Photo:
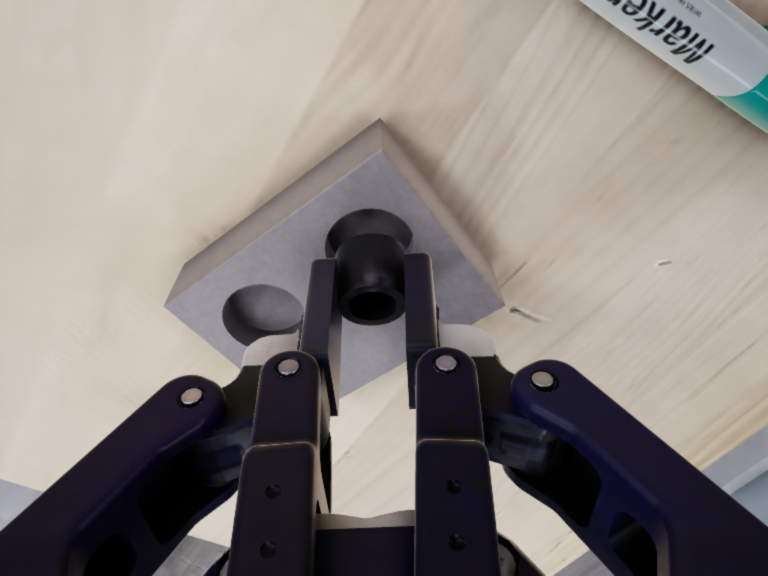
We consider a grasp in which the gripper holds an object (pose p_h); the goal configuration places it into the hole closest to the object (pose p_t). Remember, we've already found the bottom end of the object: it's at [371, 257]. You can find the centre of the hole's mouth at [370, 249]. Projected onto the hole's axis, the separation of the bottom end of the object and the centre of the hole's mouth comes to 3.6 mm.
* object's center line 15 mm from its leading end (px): [372, 300]
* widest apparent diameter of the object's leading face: 72 px
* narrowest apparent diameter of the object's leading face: 46 px
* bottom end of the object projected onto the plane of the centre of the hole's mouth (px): [371, 250]

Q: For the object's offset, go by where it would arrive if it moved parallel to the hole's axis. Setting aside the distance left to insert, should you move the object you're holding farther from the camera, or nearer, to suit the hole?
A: Nearer

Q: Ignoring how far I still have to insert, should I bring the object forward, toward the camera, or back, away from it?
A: I should bring it forward.
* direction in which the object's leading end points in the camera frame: [-0.03, -0.79, 0.61]
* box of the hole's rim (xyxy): [324, 208, 415, 286]
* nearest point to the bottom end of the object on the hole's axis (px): [370, 255]

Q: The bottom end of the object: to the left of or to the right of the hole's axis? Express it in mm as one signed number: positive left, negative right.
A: -0.4
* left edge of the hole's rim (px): [324, 249]

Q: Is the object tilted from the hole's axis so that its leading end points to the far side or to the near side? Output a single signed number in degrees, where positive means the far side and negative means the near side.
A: -18

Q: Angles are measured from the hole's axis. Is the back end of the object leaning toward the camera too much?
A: No
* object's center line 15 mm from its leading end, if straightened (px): [371, 287]
